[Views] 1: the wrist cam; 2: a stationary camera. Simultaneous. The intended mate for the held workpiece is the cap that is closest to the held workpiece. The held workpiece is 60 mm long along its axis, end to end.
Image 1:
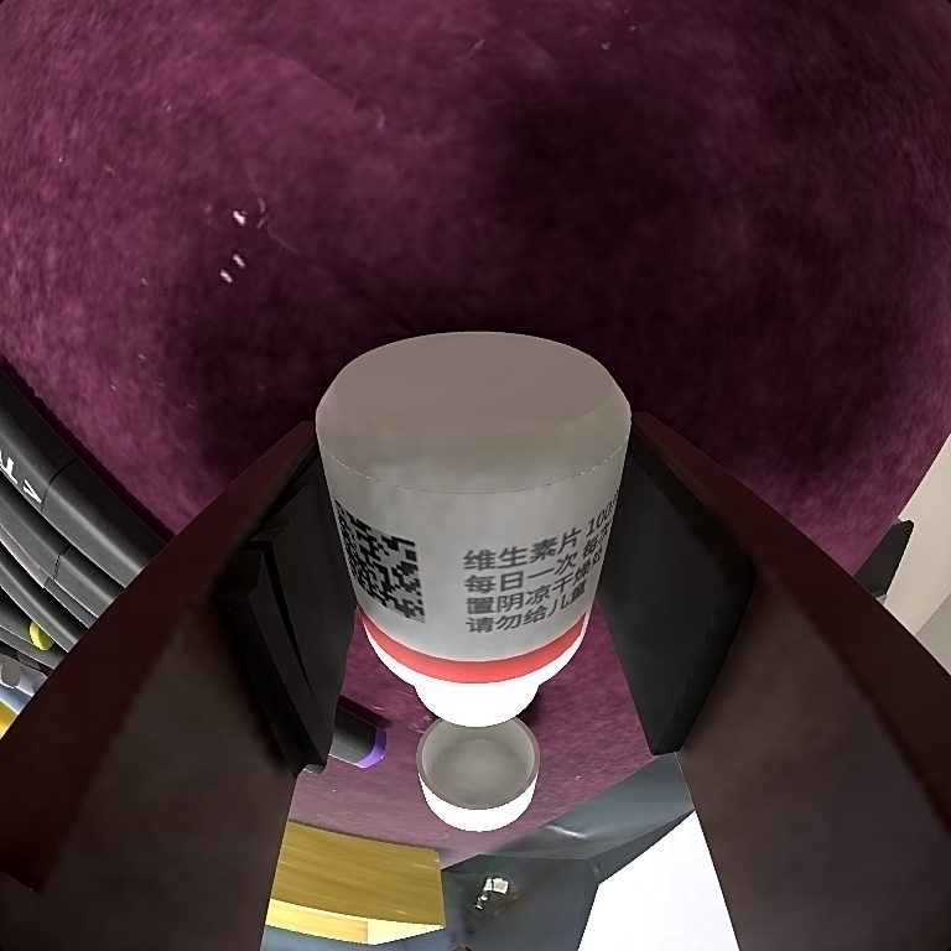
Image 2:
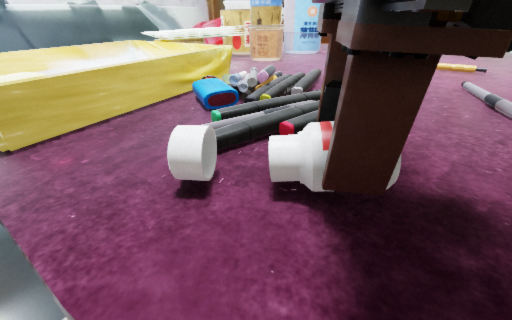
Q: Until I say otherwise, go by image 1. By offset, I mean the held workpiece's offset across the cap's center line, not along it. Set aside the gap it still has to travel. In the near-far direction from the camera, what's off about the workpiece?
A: It's too far from the camera.
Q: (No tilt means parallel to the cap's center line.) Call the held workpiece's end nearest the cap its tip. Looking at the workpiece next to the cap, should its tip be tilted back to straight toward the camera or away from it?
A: Its tip should be tilted back toward the camera.
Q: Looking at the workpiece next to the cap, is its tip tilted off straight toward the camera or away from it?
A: Its tip is tilted off away from the camera.
